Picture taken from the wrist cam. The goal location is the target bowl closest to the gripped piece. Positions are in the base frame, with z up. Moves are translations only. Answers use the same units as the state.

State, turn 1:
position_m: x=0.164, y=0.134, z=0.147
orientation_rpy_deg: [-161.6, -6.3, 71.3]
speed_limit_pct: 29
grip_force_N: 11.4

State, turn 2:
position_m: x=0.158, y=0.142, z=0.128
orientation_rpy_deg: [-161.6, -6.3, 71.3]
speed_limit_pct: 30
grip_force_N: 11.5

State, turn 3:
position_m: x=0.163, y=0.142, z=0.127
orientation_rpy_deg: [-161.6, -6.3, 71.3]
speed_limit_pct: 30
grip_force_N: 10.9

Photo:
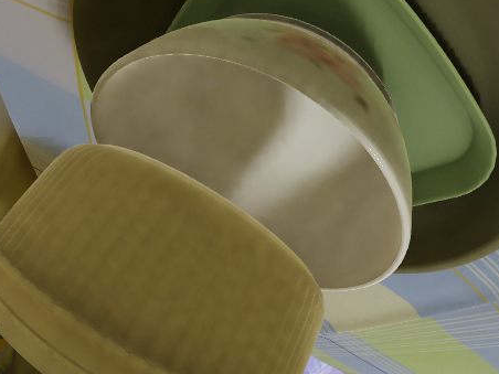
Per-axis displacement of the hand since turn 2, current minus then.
x=0.005, y=0.000, z=-0.001
